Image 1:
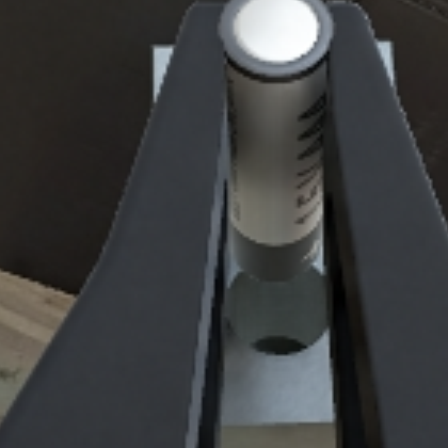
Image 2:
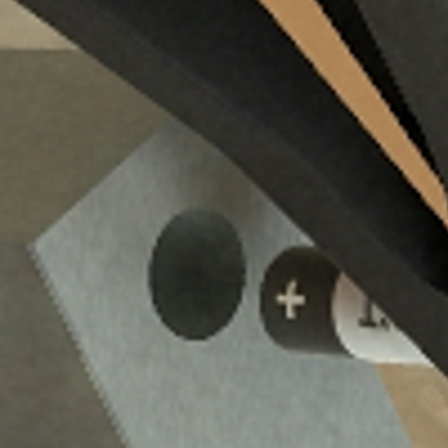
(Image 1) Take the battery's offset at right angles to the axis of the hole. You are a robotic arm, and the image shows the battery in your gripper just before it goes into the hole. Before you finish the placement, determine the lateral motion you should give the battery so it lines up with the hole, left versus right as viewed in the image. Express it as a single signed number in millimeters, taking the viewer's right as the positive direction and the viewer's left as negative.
+0.8 mm

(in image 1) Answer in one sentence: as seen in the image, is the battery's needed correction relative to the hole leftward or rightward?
Its needed correction is rightward.

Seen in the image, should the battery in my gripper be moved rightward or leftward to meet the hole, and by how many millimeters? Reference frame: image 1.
Rightward, 0.8 mm

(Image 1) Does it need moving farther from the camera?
No.
